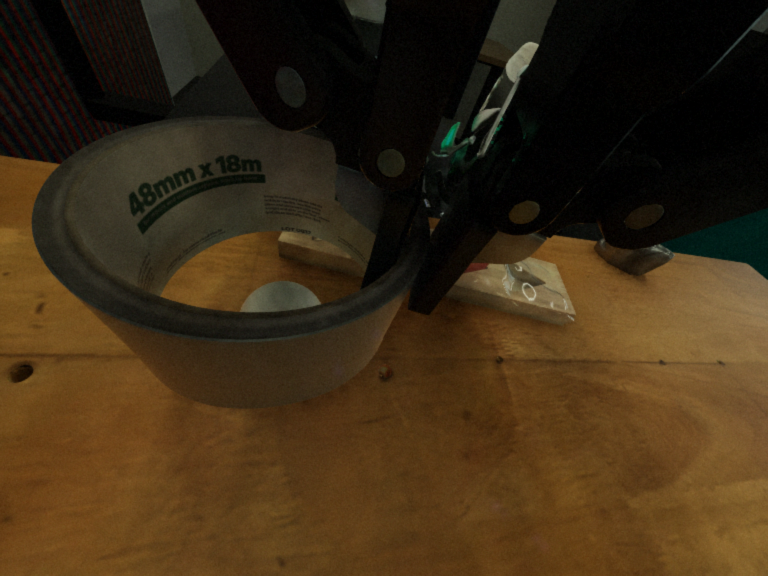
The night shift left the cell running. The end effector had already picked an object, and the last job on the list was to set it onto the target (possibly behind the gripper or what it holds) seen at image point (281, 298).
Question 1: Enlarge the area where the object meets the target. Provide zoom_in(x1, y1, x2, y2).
zoom_in(10, 126, 460, 576)
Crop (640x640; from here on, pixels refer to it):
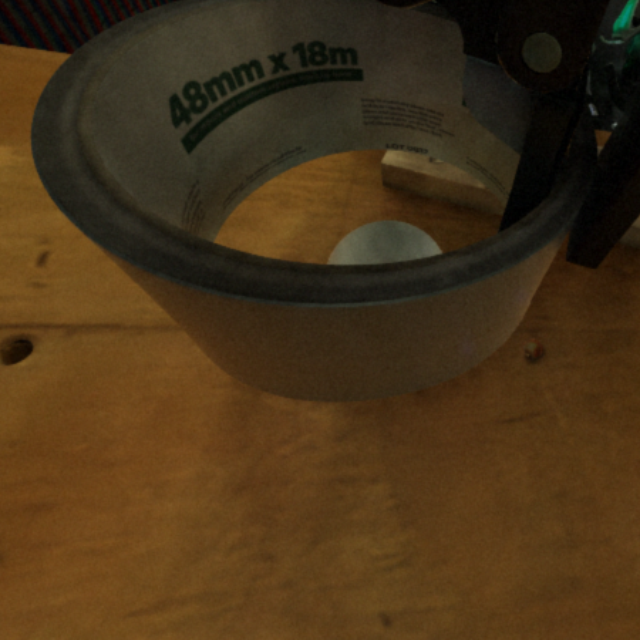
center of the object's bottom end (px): (381, 238)
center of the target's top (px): (386, 245)
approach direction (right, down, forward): [-0.24, 0.61, 0.75]
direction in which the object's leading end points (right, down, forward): [-0.24, 0.61, 0.75]
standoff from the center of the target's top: 0.0095 m
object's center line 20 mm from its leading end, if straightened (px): (377, 190)
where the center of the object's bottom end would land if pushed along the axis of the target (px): (382, 257)
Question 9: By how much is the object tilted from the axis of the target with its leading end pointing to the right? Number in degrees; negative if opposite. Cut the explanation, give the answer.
0
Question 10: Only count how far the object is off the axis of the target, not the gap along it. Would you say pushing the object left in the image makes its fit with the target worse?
Yes
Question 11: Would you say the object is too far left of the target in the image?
Yes
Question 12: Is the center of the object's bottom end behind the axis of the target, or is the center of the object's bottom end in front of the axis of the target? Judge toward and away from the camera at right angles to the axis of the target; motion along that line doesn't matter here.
in front
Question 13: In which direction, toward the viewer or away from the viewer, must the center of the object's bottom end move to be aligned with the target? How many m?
0.0045 m away
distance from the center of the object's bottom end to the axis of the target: 0.0047 m
